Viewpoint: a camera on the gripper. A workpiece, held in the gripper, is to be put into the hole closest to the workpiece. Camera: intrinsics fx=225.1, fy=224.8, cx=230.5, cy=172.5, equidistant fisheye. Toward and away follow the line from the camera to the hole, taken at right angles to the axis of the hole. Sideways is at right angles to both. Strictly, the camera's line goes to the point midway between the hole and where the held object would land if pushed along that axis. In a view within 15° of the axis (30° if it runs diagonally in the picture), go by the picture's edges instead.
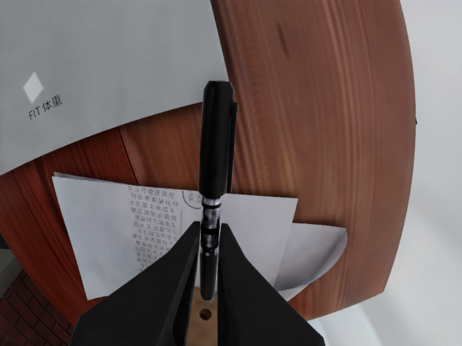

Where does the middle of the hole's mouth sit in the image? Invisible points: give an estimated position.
(205, 314)
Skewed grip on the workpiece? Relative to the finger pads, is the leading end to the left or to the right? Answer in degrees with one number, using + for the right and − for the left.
1
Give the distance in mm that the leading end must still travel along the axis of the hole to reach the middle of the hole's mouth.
Unclear from this far: roughly 5 to 25 mm. A closer look would settle it.
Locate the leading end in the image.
(207, 307)
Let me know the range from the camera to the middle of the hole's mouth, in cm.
18.9 cm
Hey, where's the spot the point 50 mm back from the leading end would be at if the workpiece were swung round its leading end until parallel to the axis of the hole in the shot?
(223, 282)
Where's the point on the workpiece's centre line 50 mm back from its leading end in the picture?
(208, 260)
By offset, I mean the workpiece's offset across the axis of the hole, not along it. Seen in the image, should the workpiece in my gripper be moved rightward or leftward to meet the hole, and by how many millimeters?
Rightward, 2.1 mm
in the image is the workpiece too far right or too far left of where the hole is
too far left
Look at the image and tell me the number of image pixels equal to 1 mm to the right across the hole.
1.3
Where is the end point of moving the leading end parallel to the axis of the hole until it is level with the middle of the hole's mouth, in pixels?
(202, 314)
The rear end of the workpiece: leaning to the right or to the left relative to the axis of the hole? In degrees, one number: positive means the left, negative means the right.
16
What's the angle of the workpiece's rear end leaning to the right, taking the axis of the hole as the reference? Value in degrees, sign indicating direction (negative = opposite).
-16
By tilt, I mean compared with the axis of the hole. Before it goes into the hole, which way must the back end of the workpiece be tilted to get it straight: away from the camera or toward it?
The back end must be tilted 9° toward the camera.
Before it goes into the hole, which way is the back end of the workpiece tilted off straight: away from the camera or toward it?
The back end is tilted 9° away from the camera.
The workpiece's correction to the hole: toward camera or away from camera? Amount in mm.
Away from camera, 1.5 mm.
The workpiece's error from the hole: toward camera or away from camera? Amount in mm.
Toward camera, 1.5 mm.
